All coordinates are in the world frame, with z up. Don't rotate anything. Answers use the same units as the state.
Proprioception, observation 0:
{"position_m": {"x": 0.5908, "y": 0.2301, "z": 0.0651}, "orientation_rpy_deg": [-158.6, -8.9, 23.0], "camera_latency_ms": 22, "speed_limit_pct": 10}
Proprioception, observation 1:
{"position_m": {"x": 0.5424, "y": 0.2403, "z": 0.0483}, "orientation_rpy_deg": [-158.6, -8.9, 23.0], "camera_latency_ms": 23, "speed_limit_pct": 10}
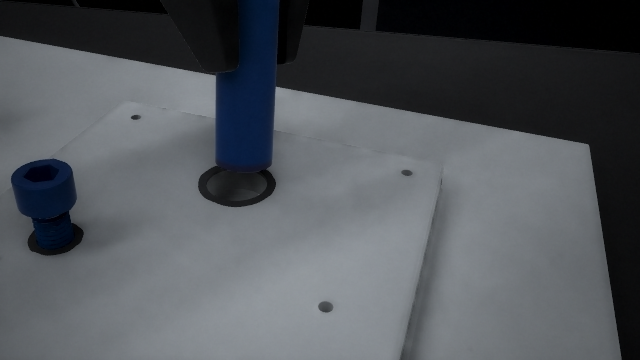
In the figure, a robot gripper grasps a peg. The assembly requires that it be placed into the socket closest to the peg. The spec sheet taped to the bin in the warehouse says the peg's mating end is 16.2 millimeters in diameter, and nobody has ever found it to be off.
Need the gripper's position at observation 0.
{"x": 0.5908, "y": 0.2301, "z": 0.0651}
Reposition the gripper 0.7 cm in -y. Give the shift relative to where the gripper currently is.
{"x": 0.0000, "y": -0.0070, "z": 0.0000}
